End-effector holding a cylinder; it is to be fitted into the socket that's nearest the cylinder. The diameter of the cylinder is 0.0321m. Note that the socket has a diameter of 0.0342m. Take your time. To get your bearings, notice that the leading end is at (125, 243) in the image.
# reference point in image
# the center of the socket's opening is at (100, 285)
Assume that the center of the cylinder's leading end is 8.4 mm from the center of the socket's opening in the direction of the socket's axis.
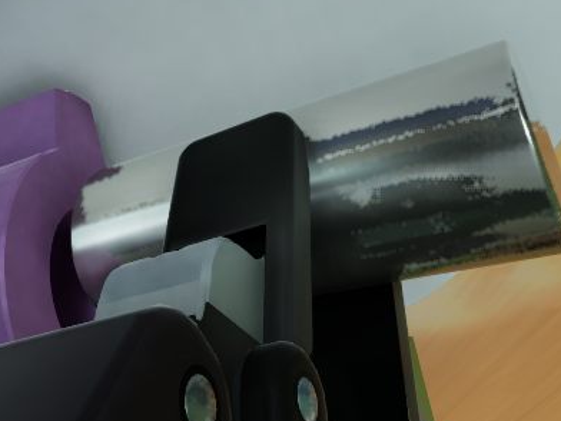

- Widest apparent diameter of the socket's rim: 171 px
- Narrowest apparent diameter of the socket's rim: 88 px
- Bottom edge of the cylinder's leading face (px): (141, 323)
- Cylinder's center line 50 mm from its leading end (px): (348, 188)
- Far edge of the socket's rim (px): (136, 272)
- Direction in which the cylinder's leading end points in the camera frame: [-0.83, 0.31, 0.46]
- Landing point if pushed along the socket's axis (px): (90, 253)
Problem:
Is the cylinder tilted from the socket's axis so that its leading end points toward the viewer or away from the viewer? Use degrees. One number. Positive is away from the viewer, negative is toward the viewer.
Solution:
12
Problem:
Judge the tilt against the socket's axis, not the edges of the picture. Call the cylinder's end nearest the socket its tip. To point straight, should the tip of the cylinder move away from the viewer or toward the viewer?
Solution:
toward
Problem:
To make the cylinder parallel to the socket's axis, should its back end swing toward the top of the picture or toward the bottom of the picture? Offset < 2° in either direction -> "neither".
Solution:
Up
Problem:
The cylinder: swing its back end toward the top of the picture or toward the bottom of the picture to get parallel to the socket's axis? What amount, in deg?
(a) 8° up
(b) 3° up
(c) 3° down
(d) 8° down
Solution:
b
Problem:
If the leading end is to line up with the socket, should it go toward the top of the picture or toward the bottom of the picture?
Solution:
Down
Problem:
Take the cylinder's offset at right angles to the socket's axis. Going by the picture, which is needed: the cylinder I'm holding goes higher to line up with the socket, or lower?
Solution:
lower
